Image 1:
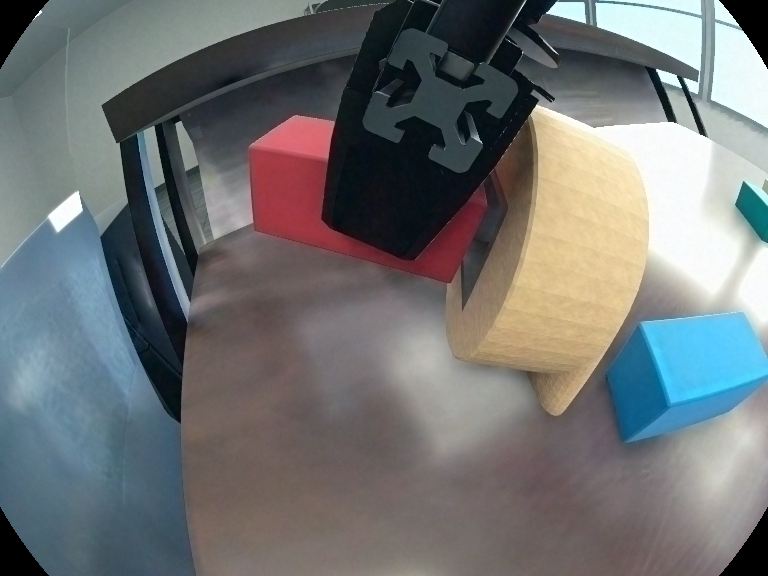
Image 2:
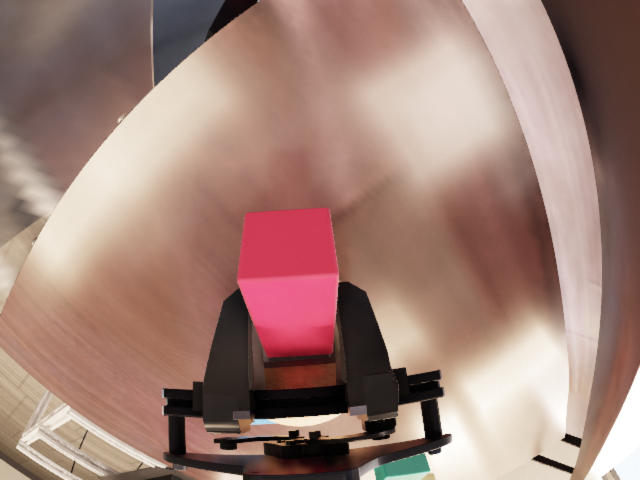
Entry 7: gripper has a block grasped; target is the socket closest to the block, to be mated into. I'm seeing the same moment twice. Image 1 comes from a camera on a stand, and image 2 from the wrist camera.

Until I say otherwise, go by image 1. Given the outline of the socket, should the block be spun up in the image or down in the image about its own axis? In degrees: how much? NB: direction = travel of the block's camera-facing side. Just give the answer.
Up, 1°
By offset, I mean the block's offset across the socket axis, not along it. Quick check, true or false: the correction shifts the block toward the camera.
True
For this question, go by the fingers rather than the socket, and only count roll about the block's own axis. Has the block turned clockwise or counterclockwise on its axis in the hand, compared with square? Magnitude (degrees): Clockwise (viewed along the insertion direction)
0°
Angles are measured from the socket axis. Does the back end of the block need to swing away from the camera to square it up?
Yes
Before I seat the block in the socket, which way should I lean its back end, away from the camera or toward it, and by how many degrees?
Away from the camera, by 2 degrees.
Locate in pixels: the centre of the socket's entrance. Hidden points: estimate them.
(477, 226)
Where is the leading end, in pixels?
(467, 219)
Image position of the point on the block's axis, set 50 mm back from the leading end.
(303, 175)
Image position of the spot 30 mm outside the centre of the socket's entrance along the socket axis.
(374, 205)
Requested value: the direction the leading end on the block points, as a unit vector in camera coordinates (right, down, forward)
[0.96, 0.27, 0.02]
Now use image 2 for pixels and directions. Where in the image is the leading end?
(298, 328)
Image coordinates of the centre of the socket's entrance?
(294, 331)
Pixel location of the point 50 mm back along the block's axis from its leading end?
(289, 261)
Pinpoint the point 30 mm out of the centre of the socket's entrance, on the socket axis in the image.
(287, 293)
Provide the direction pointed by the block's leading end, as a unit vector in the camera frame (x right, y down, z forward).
[0.00, 0.67, 0.75]
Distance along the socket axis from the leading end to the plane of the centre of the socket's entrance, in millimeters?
2.9 mm
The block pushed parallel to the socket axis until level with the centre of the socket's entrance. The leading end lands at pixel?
(298, 332)
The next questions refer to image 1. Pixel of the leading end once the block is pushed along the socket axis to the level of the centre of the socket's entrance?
(477, 222)
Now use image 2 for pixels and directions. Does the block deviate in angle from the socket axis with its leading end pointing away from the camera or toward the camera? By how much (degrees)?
Away, 5°
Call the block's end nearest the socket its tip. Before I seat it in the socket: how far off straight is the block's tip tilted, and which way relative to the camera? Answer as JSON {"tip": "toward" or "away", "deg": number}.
{"tip": "away", "deg": 5}
